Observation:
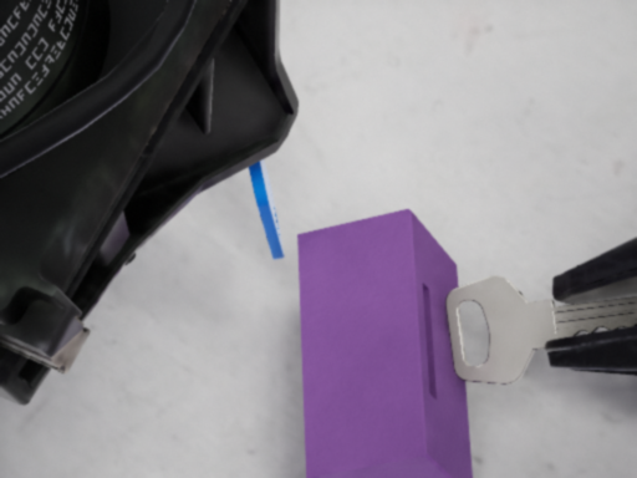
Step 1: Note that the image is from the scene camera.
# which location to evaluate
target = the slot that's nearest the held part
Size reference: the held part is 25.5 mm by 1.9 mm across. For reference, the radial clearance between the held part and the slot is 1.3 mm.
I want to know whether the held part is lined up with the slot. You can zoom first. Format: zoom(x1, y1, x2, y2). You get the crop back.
zoom(297, 138, 637, 478)
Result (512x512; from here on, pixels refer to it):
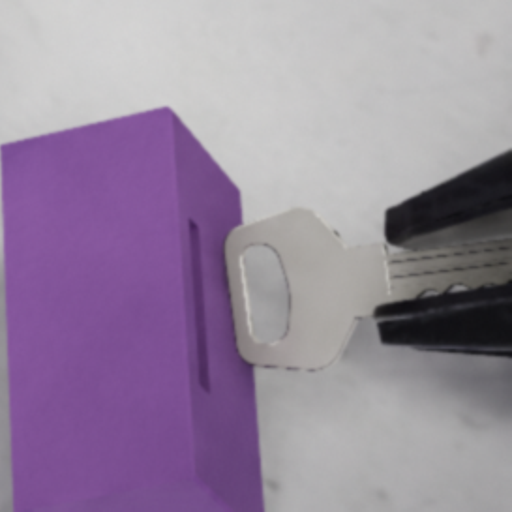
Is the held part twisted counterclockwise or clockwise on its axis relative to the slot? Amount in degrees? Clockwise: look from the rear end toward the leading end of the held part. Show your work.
Across its leading end, its midline runs from [221, 232] to [239, 363]
Matched to the slot, that would run from [229, 238] to [231, 359]
So it's rolled about 25° counterclockwise
Answer: 25° counterclockwise
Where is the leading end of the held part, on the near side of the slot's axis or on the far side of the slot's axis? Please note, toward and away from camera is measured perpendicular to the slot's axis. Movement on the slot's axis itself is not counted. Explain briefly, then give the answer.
Leading end at [230, 298], slot at [199, 305]
Gap along the axis ≈ 1.0 mm
Pushed straight in, it lands at [224, 299]
Its miss has a component of 26.0 px to the far side
Scale that way ≈ 1.88 px/mm
Offset = 26.0 / 1.88 = 13.8 mm
Answer: far side
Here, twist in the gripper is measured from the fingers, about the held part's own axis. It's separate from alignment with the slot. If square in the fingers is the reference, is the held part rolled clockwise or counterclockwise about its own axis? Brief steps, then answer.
Across its leading end, its midline runs from [221, 232] to [239, 363]
Square in the fingers, that would run from [224, 233] to [236, 363]
So it's rolled about 7° counterclockwise
Answer: counterclockwise
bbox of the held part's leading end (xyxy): [220, 232, 240, 364]
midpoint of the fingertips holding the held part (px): [383, 273]
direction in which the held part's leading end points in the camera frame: [-0.94, 0.13, 0.31]
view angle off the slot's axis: 73°
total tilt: 5°
